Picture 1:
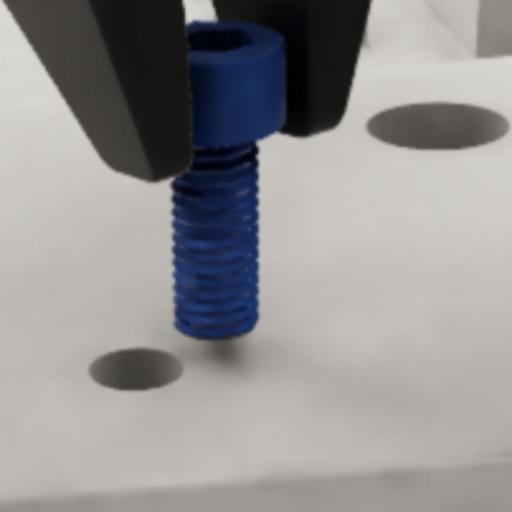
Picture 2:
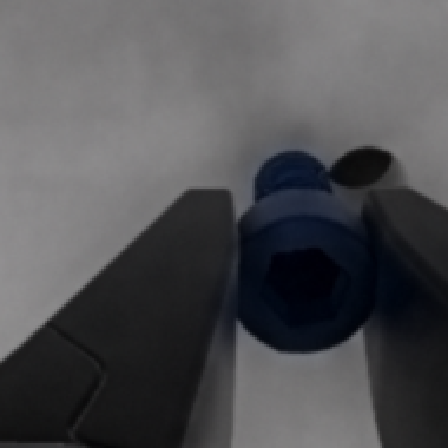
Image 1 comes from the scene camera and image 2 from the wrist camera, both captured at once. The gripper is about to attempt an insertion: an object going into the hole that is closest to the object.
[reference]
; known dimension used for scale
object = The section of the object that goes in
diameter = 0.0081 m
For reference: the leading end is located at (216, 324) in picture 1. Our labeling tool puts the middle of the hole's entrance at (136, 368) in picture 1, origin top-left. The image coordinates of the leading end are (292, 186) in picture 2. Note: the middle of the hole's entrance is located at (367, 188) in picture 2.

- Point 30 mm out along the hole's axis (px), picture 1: (125, 66)
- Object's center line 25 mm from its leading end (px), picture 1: (212, 74)
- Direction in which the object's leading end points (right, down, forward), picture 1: [0.07, 0.88, 0.46]
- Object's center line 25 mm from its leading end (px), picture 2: (303, 273)
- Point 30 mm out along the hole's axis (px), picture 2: (401, 294)
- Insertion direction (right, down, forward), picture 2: [0.04, -0.13, 0.99]
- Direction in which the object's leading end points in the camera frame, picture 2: [0.04, -0.13, 0.99]
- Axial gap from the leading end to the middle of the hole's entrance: 2.8 mm
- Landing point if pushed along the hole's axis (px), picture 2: (291, 178)
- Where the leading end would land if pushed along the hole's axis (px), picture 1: (216, 351)

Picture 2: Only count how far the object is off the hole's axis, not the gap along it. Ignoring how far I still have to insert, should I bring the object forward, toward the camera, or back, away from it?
I should bring it back.

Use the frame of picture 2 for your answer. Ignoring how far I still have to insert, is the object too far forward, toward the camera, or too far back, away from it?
It's too far forward.

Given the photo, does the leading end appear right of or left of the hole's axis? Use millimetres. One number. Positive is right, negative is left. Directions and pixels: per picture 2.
-7.8

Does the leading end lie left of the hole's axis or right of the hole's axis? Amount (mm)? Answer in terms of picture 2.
Left, 7.8 mm

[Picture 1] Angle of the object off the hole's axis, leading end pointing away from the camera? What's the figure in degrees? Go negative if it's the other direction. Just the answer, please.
0.0

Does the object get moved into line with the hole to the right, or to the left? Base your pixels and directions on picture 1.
left

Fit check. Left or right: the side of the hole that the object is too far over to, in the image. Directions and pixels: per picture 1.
Right
